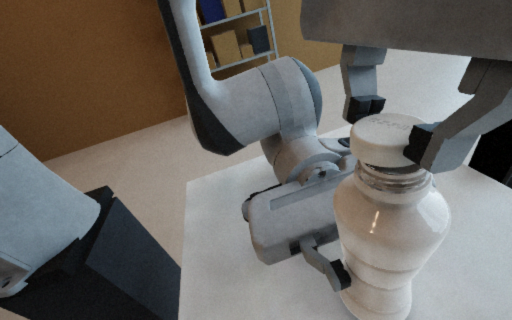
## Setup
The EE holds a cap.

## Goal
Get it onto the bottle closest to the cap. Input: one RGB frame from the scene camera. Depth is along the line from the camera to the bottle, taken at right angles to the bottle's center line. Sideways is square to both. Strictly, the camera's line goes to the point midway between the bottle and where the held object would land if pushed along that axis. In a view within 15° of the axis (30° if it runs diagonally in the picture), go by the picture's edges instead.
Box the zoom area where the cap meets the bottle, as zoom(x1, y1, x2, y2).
zoom(330, 60, 470, 200)
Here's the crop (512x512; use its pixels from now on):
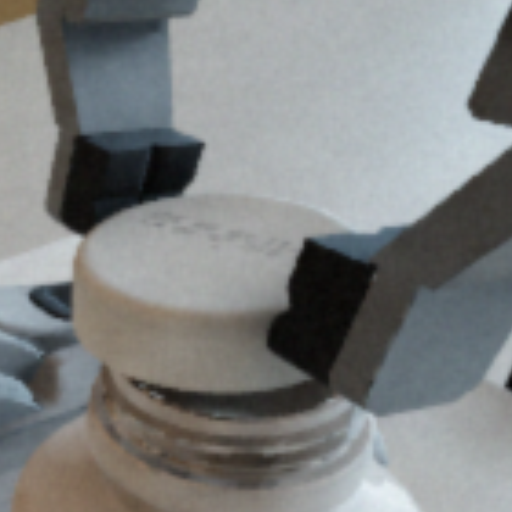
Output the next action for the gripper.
Move the cap 4.1 mm right and 3.8 mm closer to the camera. Then guide it straight on.
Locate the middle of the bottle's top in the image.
(230, 351)
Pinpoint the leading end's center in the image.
(204, 318)
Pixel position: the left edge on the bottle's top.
(112, 339)
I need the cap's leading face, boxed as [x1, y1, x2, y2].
[71, 256, 359, 395]
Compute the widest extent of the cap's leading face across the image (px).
288 px
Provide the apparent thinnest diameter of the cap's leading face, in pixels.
139 px
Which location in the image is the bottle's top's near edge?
(221, 421)
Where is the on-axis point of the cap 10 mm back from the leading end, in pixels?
(210, 263)
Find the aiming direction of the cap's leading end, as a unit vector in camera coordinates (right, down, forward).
[0.25, 0.79, 0.56]
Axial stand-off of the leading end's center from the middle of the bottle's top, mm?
3.2 mm
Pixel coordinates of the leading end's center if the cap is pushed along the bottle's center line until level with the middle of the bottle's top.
(202, 334)
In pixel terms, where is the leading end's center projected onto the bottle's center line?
(233, 334)
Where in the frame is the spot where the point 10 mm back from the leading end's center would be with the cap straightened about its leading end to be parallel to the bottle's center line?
(212, 264)
